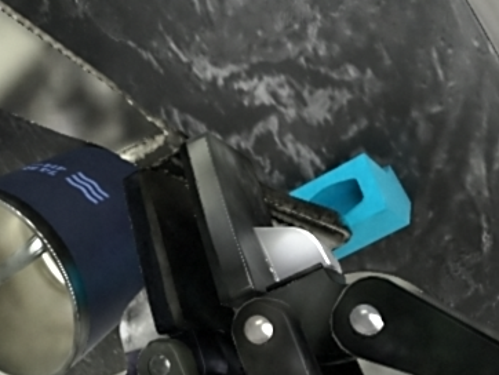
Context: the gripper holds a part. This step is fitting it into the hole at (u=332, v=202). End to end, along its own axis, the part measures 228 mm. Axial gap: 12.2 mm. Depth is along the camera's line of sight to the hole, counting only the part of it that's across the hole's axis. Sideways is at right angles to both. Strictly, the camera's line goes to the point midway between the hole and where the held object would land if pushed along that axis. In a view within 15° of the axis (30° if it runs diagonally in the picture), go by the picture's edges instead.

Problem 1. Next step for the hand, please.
Swing the part's rear end 4° farther from the camera, pivoting on its leading end. Move the part 12.6 mm up in the image and 15.9 mm farther from the camera. Then slide it straight in.
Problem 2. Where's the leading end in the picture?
(335, 240)
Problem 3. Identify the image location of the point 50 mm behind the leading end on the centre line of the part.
(278, 211)
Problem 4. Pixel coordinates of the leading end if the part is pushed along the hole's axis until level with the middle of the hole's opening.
(348, 246)
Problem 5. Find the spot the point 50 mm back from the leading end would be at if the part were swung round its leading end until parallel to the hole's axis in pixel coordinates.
(268, 208)
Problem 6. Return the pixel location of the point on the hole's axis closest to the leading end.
(319, 194)
